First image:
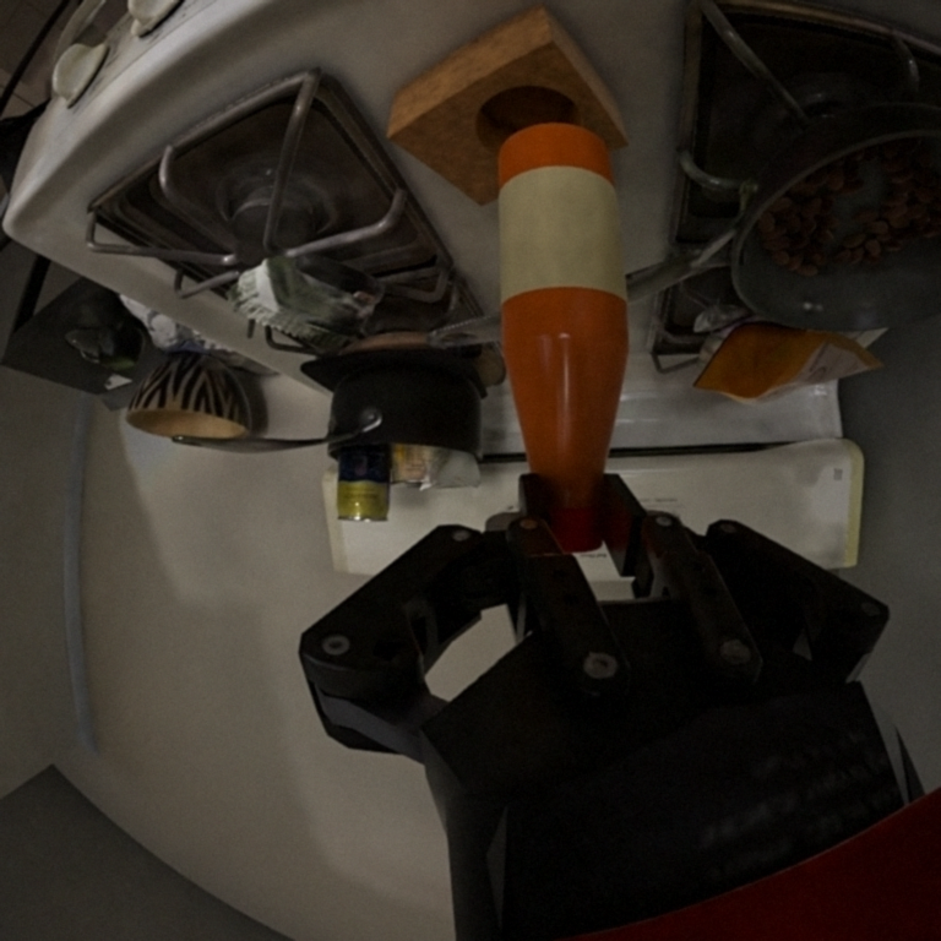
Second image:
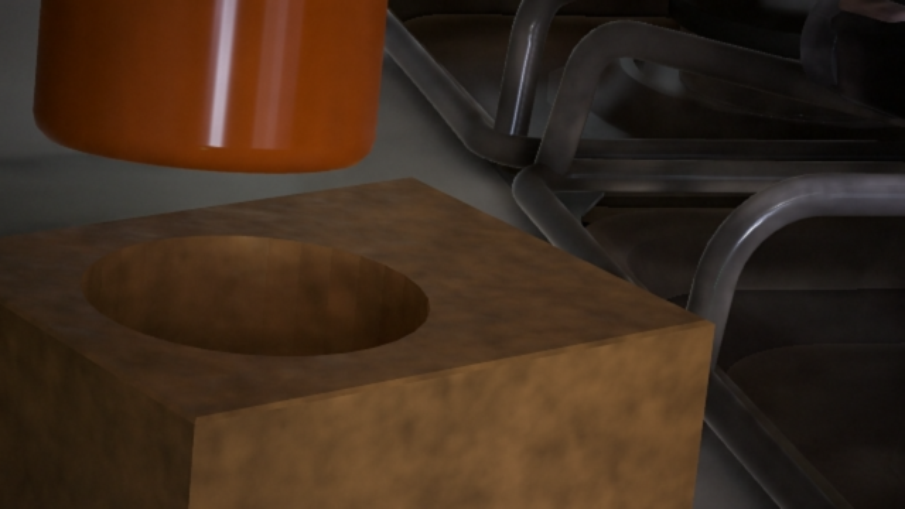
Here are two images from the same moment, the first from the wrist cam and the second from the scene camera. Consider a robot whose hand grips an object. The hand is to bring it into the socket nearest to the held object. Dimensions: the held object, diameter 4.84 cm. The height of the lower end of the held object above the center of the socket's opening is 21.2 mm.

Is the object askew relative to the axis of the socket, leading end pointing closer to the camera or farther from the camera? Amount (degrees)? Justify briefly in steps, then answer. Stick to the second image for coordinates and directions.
Leading end at [202, 150]
20 mm back along its center line: [214, 8]
If it were straight, that would be at [212, 13]
The difference has a component of 6.3 px farther from the camera
At about 1.87 px/mm, that's 6.3 / 1.87 = 3.4 mm
Its back end leans asin(3.4 / 20) = 10° that way, so its leading end points closer to the camera
Answer: 10 degrees closer

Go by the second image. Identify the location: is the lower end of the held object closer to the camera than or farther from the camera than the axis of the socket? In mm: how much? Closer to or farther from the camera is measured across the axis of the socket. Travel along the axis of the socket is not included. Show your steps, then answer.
The second image: leading end at [202, 150], socket at [256, 293]
The first image: leading end at [553, 153], socket at [529, 126]
Let g be the gap along the axis, d the offset away from the second image's camera, and s the offset to the right in the second image
s ≈ -9.0 mm
In the second image it looks 19.3 mm out along the axis: 0.94 g + 0.34 d = 19.3
In the first image it looks 12.9 mm out along the axis: 0.64 g + 0.77 d - 0.09 s = 12.9
Solving: g = 21.2 mm, d = -2.0 mm
Answer: 2.0 mm closer
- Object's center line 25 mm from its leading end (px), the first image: [557, 198]
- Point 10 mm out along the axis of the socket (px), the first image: [530, 139]
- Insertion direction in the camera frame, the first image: [0.00, -0.99, 0.14]
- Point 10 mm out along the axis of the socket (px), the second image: [261, 226]
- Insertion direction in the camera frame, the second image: [-0.09, 0.94, 0.32]
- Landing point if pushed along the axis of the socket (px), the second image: [192, 292]
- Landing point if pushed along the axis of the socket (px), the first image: [549, 124]
